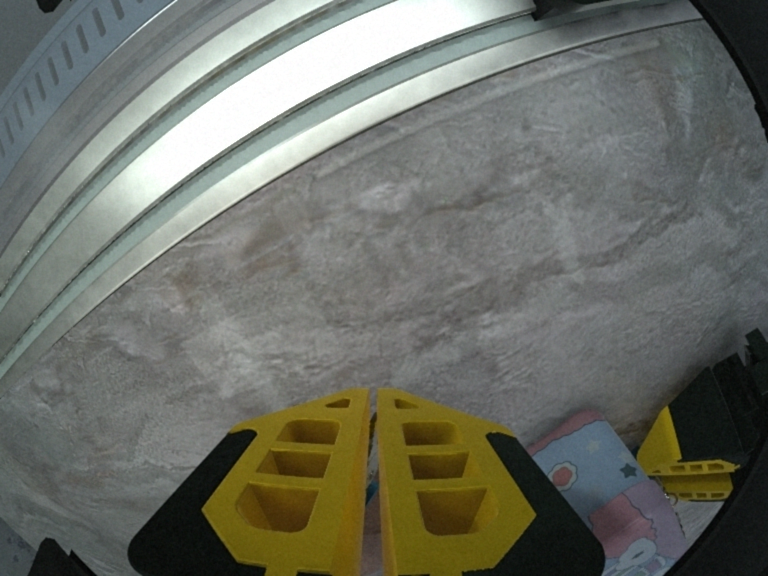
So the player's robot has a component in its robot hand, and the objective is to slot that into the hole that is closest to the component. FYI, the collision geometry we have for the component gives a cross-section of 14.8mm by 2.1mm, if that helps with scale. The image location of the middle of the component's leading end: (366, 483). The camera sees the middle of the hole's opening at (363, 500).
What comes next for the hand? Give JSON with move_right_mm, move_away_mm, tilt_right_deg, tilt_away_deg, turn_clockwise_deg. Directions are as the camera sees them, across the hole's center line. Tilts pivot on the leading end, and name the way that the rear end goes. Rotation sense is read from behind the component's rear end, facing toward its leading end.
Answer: {"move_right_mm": -0.2, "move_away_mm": 3.0, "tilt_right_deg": 1, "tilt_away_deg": 1, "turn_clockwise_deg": 0}
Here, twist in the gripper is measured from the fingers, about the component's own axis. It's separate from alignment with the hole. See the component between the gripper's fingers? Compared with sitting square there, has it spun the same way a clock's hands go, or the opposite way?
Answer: It has spun the same way as a clock's hands, by 25°.
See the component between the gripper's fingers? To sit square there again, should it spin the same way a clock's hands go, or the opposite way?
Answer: It should spin the opposite way to a clock's hands, by 25°.
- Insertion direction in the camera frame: [-0.13, 0.93, 0.34]
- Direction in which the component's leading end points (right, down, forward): [-0.11, 0.92, 0.37]
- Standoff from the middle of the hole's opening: 14 mm
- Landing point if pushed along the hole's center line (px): (362, 506)
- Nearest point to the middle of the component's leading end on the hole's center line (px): (367, 476)
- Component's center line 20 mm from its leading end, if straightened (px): (373, 441)
